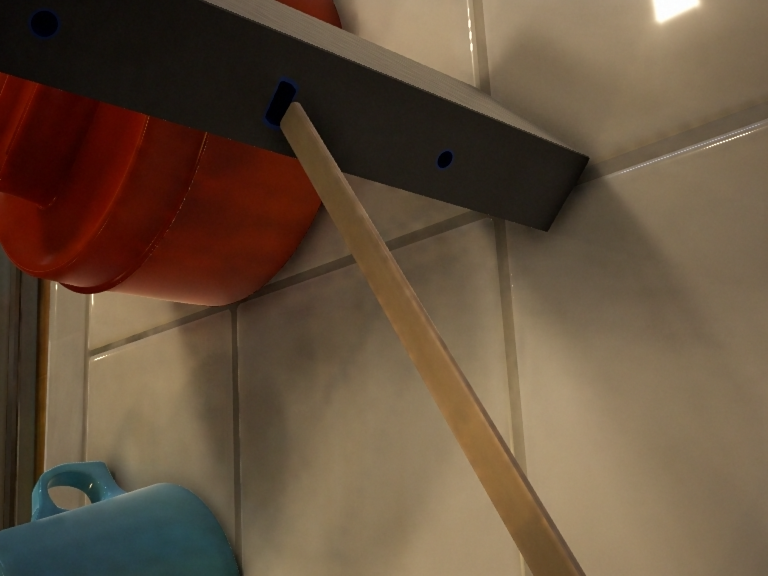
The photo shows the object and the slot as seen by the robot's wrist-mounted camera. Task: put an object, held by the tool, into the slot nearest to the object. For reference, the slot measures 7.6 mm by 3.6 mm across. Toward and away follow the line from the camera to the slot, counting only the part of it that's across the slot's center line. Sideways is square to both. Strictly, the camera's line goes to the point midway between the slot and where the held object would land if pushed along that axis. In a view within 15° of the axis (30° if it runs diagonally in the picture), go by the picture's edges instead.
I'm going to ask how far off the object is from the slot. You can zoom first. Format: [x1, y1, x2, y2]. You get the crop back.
[230, 20, 440, 230]
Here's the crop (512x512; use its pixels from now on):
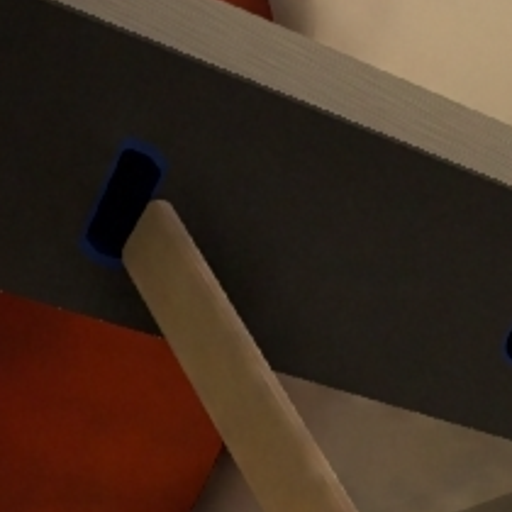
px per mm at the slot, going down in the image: 14.6
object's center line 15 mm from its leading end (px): (220, 360)
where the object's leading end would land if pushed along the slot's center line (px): (122, 210)
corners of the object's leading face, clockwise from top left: (153, 193), (169, 198), (133, 261), (117, 256)
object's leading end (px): (143, 227)

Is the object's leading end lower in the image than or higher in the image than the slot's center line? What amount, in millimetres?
lower, 0.4 mm
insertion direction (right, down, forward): [-0.53, -0.51, 0.67]
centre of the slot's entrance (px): (123, 204)
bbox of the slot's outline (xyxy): [86, 149, 160, 258]
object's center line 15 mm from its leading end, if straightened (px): (252, 319)

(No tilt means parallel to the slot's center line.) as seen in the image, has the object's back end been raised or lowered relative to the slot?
it's been lowered.

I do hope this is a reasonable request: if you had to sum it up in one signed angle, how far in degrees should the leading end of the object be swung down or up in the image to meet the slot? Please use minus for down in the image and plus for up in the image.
-13°
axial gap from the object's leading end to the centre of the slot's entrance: 3.1 mm
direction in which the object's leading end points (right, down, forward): [-0.39, -0.68, 0.61]

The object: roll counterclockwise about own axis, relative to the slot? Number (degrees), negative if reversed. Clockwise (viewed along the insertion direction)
2

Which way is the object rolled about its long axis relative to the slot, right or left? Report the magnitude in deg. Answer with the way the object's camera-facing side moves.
left, 2°
